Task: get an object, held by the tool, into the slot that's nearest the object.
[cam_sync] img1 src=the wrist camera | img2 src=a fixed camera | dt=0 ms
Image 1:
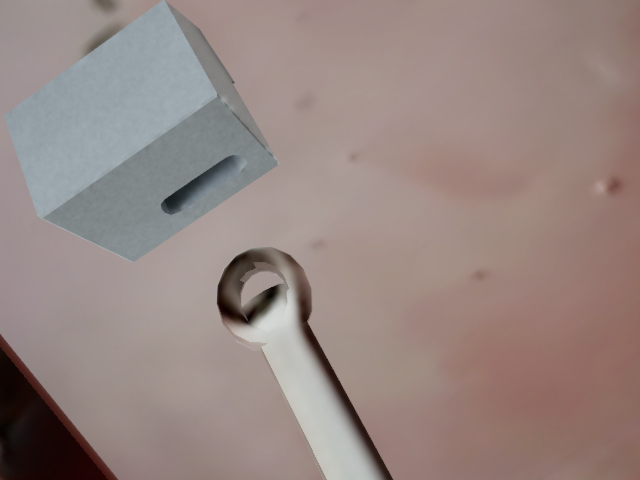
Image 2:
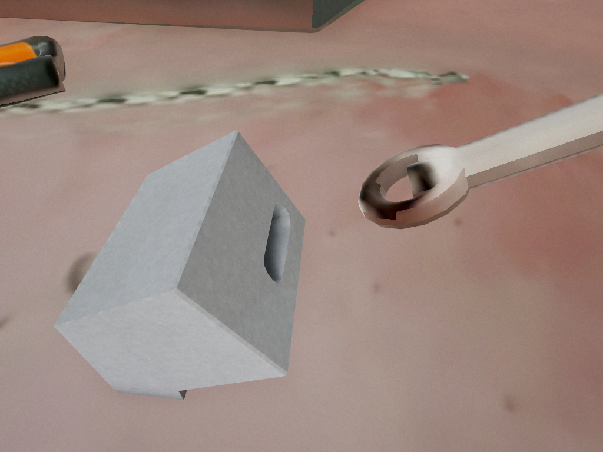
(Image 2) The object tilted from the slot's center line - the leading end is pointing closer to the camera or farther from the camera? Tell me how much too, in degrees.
closer, 1°

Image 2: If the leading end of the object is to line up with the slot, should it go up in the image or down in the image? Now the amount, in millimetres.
down, 2.7 mm

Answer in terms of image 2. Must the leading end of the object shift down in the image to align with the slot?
yes
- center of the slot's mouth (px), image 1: (203, 185)
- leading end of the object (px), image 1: (239, 253)
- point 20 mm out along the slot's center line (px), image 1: (229, 237)
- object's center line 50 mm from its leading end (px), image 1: (323, 416)
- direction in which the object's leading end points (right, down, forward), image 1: [-0.46, -0.78, 0.43]
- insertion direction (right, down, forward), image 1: [-0.45, -0.78, 0.43]
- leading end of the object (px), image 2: (358, 203)
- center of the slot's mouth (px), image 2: (278, 239)
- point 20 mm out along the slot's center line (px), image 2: (337, 220)
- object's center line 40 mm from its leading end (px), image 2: (520, 148)
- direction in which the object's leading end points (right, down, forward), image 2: [-0.87, 0.29, 0.40]
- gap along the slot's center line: 27.7 mm
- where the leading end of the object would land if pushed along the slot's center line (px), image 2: (274, 232)
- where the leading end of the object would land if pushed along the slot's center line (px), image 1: (202, 179)

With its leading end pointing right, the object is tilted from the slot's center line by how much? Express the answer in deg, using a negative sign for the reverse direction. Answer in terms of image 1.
0
